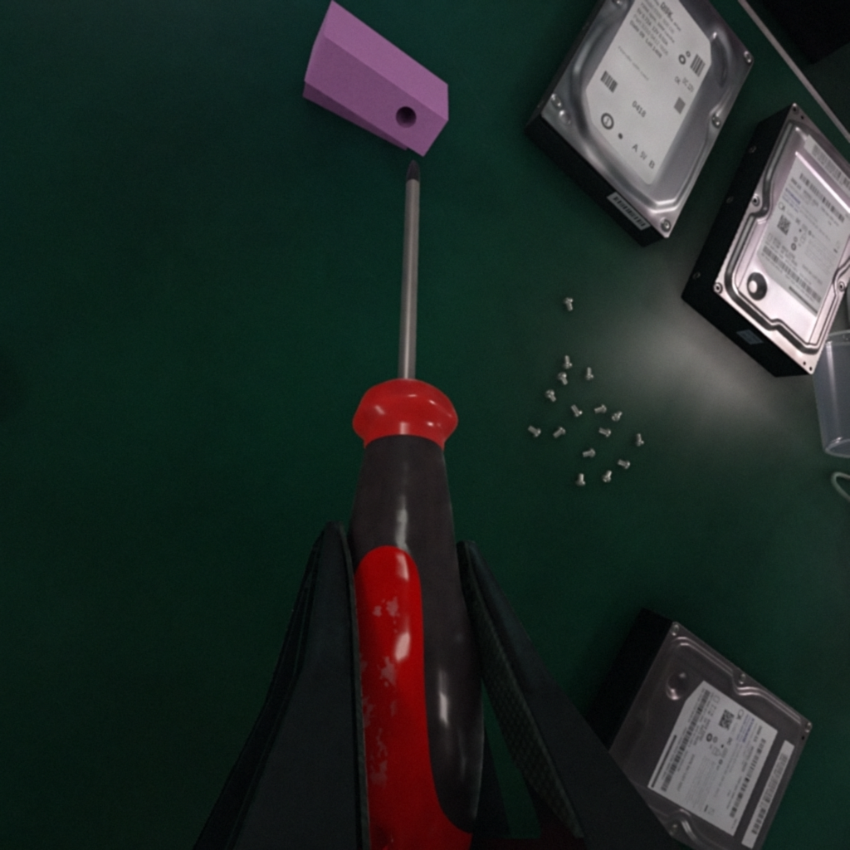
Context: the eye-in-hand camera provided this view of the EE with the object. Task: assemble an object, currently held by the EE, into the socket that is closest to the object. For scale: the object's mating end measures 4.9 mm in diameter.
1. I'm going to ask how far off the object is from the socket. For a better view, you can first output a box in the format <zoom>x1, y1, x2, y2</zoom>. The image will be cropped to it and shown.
<zoom>320, 90, 460, 230</zoom>
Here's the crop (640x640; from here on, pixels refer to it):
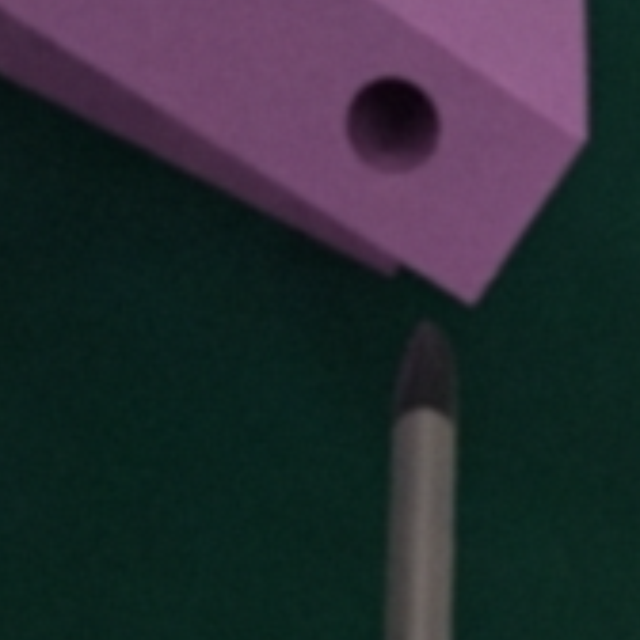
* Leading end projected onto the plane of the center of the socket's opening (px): (436, 131)
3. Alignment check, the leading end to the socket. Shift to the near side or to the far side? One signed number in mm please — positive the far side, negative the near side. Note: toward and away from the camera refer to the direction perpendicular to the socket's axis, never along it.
-0.2
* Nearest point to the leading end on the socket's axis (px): (381, 321)
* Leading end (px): (427, 327)
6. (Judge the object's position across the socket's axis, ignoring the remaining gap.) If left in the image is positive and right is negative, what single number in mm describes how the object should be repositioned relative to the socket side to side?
+3.8 mm
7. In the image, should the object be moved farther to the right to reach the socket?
No
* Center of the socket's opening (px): (392, 126)
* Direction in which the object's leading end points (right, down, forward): [0.02, -0.87, 0.50]
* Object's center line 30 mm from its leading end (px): (416, 572)
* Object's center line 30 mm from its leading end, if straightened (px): (417, 567)
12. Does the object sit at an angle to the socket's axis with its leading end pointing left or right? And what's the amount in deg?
0°
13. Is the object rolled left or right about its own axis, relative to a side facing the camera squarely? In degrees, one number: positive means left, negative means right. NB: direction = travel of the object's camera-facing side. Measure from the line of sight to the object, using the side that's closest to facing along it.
-30
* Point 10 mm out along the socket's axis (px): (388, 191)
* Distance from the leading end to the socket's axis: 3.8 mm
